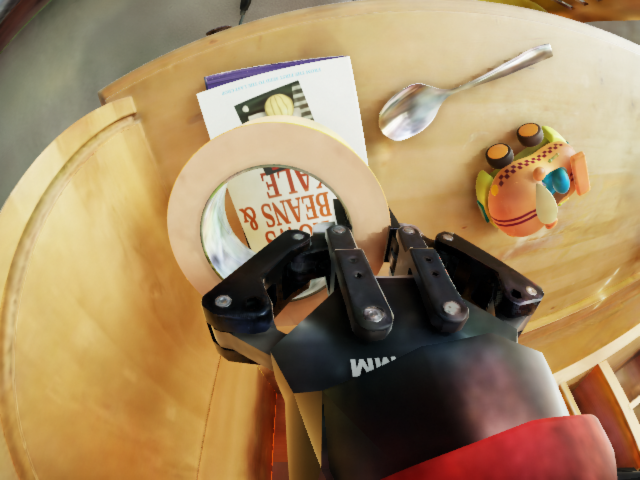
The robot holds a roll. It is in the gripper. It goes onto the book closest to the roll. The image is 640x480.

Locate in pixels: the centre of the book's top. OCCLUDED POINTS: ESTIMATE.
(299, 190)

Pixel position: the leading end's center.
(281, 208)

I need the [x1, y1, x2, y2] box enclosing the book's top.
[194, 53, 381, 288]

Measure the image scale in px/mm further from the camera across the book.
1.2

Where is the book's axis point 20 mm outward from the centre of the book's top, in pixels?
(298, 201)

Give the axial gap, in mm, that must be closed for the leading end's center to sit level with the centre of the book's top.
29 mm

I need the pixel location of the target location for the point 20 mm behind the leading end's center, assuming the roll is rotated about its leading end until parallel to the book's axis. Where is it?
(278, 223)

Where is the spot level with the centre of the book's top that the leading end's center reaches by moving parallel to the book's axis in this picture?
(284, 190)

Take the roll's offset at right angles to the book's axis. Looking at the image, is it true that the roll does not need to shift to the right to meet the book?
No

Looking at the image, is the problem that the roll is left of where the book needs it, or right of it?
It's left of it.

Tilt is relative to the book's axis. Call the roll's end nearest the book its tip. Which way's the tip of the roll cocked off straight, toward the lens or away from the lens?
Away

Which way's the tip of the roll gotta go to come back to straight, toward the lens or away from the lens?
Toward

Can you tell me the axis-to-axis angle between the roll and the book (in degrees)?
5
